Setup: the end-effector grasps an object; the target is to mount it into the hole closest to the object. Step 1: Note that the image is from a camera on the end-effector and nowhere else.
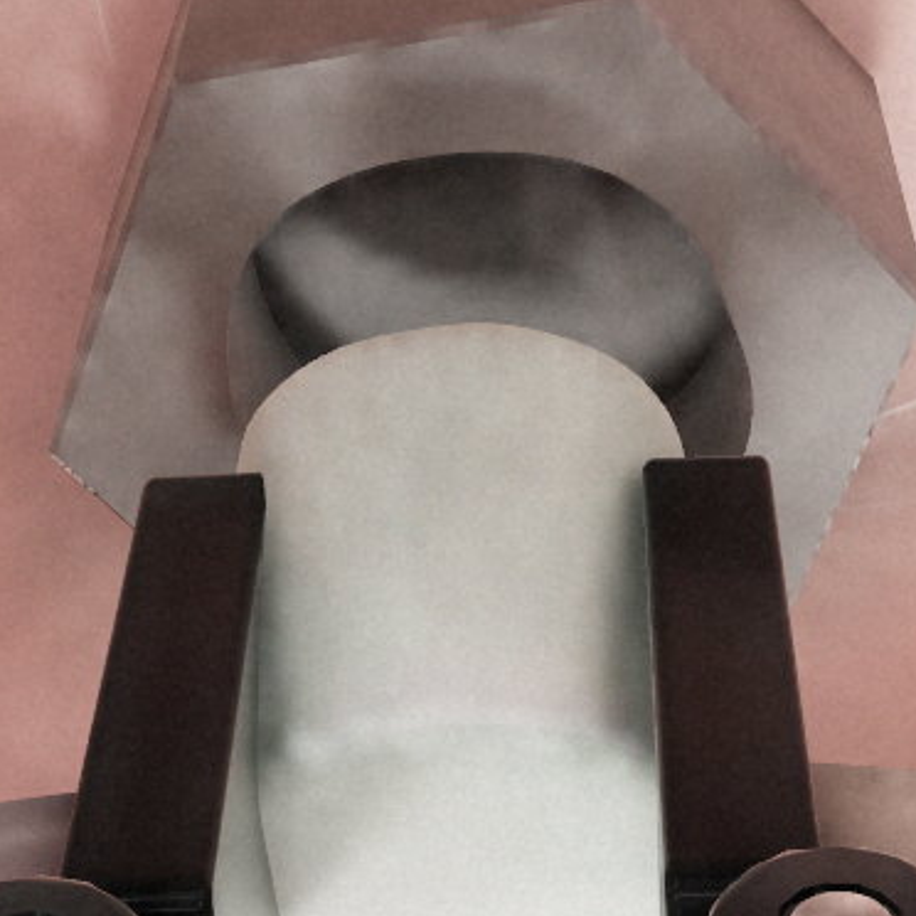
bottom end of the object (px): (468, 452)
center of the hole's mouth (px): (484, 384)
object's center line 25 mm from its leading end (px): (469, 818)
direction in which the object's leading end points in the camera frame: [-0.01, -0.66, 0.75]
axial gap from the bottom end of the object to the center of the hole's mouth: 11.6 mm
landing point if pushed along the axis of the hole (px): (470, 352)
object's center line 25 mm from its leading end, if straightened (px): (460, 715)

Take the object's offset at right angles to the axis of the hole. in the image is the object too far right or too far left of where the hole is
too far left

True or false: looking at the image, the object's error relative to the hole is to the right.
False

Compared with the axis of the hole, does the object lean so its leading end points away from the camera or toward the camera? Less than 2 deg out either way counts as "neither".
toward

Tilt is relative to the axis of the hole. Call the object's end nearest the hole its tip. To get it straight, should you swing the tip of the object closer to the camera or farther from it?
farther

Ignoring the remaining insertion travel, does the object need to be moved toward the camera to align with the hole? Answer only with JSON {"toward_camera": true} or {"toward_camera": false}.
{"toward_camera": false}

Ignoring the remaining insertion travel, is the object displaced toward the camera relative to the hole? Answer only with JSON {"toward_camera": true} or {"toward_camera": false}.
{"toward_camera": true}

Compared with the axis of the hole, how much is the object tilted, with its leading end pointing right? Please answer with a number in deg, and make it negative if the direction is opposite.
-1
